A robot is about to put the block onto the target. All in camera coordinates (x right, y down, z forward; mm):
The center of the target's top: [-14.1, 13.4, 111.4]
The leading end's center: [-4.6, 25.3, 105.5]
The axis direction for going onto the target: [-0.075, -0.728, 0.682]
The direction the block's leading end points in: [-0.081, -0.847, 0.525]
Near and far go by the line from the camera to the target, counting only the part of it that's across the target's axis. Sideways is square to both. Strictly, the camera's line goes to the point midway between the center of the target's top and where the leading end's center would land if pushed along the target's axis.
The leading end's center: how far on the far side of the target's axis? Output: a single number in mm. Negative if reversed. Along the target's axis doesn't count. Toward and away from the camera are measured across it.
3.4

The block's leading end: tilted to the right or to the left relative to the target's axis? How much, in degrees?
left, 1.0°

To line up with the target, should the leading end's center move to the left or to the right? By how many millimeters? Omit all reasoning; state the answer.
left, 8.8 mm

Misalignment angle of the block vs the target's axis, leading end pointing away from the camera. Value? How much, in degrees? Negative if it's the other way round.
-11.2
